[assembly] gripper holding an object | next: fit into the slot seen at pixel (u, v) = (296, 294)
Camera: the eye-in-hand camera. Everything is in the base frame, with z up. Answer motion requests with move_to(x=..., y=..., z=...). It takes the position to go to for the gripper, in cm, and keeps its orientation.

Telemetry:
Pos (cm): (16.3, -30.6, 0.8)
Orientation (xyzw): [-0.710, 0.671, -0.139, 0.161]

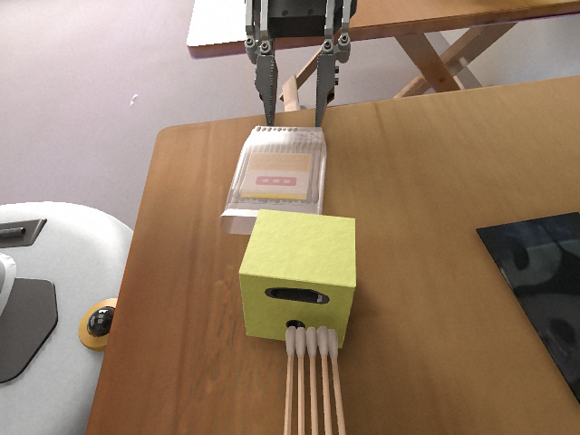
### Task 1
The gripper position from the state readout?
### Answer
(16.3, -30.6, 0.8)
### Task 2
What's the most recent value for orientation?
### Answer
[-0.710, 0.671, -0.139, 0.161]
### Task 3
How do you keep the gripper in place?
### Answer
move_to(x=16.3, y=-30.6, z=0.8)
